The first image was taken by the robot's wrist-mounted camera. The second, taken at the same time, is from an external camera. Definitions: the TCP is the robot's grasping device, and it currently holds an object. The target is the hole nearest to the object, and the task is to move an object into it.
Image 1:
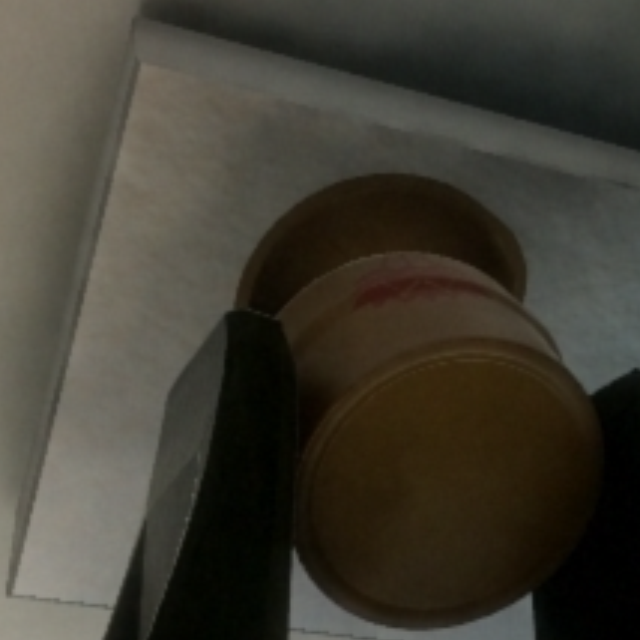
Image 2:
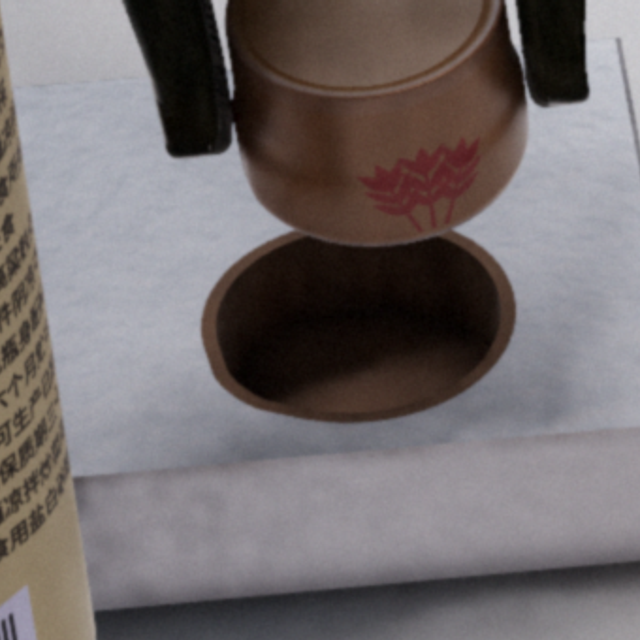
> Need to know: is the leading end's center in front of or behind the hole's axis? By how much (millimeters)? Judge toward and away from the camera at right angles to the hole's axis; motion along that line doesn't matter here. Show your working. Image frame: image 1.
Image 1: leading end at (390, 391), hole at (383, 312)
Image 2: leading end at (386, 150), hole at (356, 317)
Let g be the gap along the axis, d the offset away from image 1's camera, and s the offset to the right in image 1
s ≈ -2.7 mm
In image 1 it looks 8.3 mm out along the axis: 0.47 g + 0.88 d + 0.02 s = 8.3
In image 2 it looks 19.1 mm out along the axis: 0.76 g + 0.51 d - 0.4 s = 19.1
Solving: g = 27.0 mm, d = -4.9 mm
Answer: 4.9 mm in front

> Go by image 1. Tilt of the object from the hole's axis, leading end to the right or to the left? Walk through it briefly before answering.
Leading end at (390, 391)
20 mm back along its center line: (446, 479)
If it were straight, that would be at (430, 491)
The difference has a component of 19.9 px to the right
At about 10.41 px/mm, that's 19.9 / 10.41 = 1.9 mm
Its tail end leans asin(1.9 / 20) = 5° that way, so its leading end points to the left
Answer: left

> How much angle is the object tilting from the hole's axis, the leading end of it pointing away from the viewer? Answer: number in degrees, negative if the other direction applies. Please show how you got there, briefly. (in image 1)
Leading end at (390, 391)
20 mm back along its center line: (446, 479)
If it were straight, that would be at (430, 491)
The difference has a component of 4.2 px toward the viewer
At about 8.5 px/mm, that's 4.2 / 8.5 = 0.5 mm
Its tail end leans asin(0.5 / 20) = 1° that way, so its leading end points away from the viewer
Answer: 1
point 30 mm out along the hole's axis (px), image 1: (433, 429)
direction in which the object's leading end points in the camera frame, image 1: [-0.29, -0.37, 0.88]
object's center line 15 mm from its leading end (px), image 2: (370, 53)
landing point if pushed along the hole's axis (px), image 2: (399, 325)
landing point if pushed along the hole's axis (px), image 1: (351, 290)

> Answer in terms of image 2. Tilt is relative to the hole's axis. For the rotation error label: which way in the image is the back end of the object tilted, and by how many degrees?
Left, 3°

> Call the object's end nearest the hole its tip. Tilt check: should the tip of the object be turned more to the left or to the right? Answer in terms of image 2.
left
